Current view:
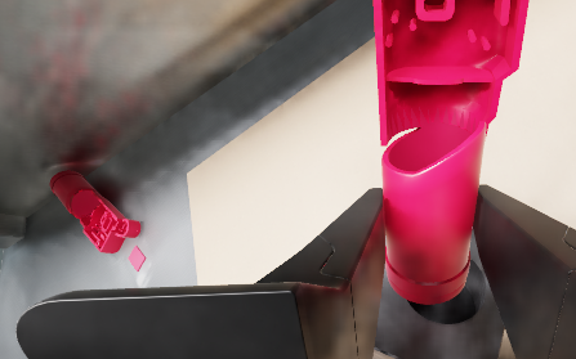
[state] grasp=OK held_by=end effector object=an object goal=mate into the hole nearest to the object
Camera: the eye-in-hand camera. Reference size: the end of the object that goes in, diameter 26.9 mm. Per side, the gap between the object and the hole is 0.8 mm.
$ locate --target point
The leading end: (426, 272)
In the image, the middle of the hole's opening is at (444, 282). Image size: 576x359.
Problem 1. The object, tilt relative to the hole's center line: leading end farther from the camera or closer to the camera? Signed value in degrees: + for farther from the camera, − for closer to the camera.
-11

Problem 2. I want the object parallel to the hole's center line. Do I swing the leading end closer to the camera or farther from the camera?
Farther

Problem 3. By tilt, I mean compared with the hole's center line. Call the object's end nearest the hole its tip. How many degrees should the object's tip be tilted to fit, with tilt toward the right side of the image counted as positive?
-6°

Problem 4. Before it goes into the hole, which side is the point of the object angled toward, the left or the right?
It's angled toward the right.
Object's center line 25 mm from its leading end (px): (428, 214)
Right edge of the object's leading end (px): (466, 280)
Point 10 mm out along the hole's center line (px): (448, 268)
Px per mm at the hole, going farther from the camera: 2.6
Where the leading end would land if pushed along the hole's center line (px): (424, 281)
